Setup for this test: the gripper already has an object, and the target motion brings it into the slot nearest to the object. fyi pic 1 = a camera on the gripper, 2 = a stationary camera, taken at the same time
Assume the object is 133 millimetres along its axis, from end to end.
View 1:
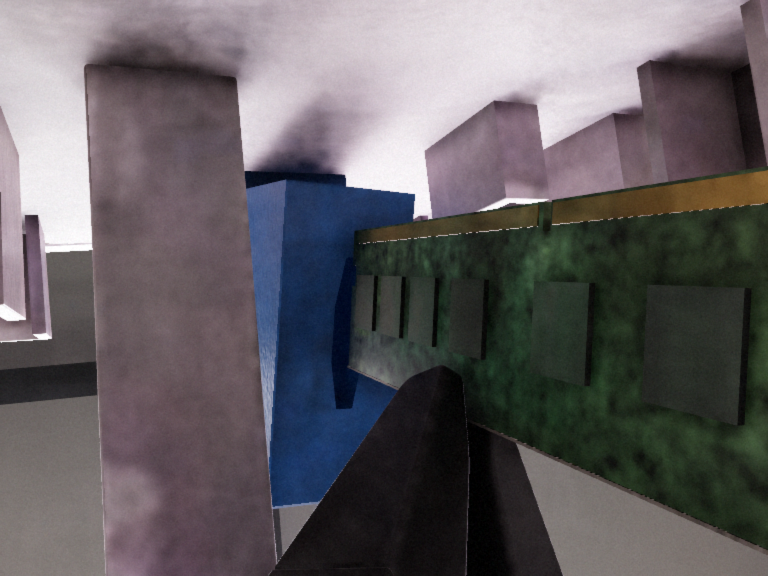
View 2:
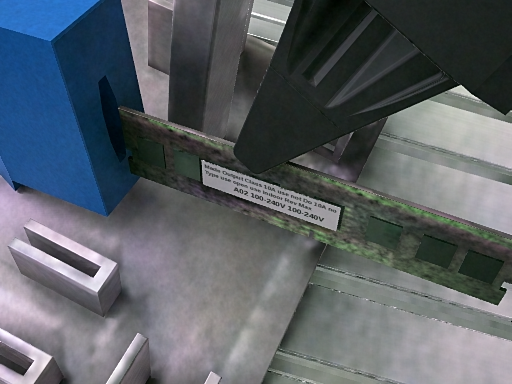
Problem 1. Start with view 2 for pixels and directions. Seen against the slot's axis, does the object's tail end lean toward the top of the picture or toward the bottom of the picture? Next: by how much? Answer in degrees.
Down, 1 degree
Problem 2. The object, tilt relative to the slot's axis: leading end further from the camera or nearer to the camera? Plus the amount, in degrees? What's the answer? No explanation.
Nearer, 4 degrees
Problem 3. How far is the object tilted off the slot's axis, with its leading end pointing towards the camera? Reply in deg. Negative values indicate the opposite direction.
4
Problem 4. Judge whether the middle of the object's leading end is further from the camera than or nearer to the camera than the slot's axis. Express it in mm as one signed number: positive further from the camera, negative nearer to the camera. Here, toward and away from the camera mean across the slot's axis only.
6.7
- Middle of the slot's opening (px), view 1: (348, 333)
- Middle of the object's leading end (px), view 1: (353, 299)
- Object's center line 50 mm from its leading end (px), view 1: (463, 314)
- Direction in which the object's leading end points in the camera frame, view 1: [-0.39, -0.03, 0.92]
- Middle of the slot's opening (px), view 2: (113, 121)
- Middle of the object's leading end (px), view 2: (125, 141)
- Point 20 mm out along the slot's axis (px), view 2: (163, 137)
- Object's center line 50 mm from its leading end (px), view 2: (257, 186)
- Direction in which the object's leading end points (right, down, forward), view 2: [-0.92, -0.32, 0.24]
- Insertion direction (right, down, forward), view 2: [-0.90, -0.30, 0.31]
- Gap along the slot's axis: 2.8 mm
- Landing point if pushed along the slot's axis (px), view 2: (119, 138)
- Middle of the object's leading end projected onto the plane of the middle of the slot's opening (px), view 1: (349, 298)
